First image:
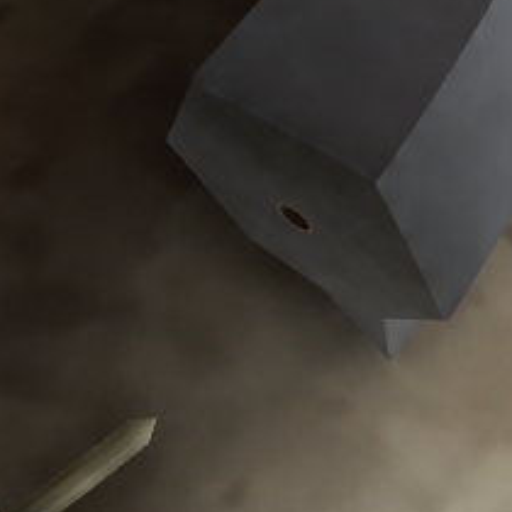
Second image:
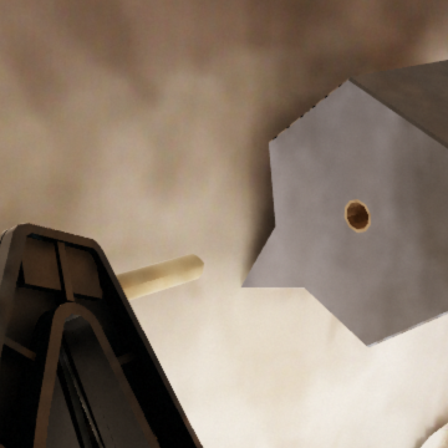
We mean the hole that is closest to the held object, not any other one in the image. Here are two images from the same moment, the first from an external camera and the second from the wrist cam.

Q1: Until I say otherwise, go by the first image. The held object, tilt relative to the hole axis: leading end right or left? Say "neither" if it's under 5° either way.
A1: Right
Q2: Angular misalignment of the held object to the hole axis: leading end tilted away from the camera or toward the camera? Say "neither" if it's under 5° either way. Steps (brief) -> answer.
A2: If it were straight, the held object would be seen about 94° from end-on
It's seen about 82° from end-on
Its tail end leans 94 - 82 = 12° toward the camera, so its leading end points away from the camera
=> Away
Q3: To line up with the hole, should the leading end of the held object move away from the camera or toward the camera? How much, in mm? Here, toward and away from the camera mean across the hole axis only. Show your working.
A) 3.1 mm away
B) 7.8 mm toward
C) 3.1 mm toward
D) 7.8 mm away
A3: The first image: leading end at (156, 416), hole at (294, 218)
The second image: leading end at (204, 263), hole at (357, 216)
Let g be the gap along the axis, d the offset away from the first image's camera, and s the offset to the right in the first image
s ≈ 2.6 mm
In the first image it looks 30.0 mm out along the axis: 0.95 g + 0.33 d - 0.01 s = 30.0
In the second image it looks 0.1 mm across the axis (down is positive): -0.62 d + 0.78 s = 0.1
Solving: g = 30.5 mm, d = 3.1 mm
=> C
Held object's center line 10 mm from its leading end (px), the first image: (95, 465)
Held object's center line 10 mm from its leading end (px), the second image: (163, 275)
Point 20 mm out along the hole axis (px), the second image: (271, 242)
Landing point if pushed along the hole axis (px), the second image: (340, 221)
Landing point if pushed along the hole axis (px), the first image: (305, 236)
